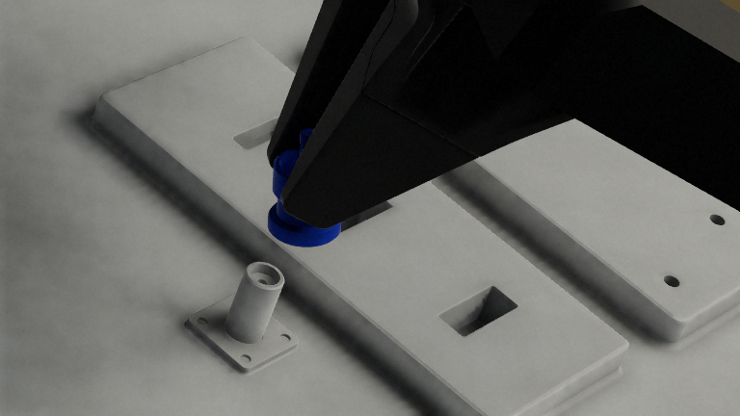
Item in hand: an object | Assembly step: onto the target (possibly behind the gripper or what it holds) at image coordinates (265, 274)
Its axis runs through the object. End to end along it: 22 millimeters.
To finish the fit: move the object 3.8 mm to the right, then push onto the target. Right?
No. That move goes the wrong way. Tilt the object's top 16 deg to the right and 3 deg toward the viewer, pivoting on its lower end. Move the object 3.8 mm to the left. Then push it straight on.
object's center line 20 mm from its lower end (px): [309, 141]
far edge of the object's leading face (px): [311, 210]
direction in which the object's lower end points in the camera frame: [-0.06, 0.85, 0.52]
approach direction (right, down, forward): [-0.31, 0.75, 0.58]
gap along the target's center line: 14.4 mm
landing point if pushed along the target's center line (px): [282, 282]
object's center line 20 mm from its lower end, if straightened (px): [334, 151]
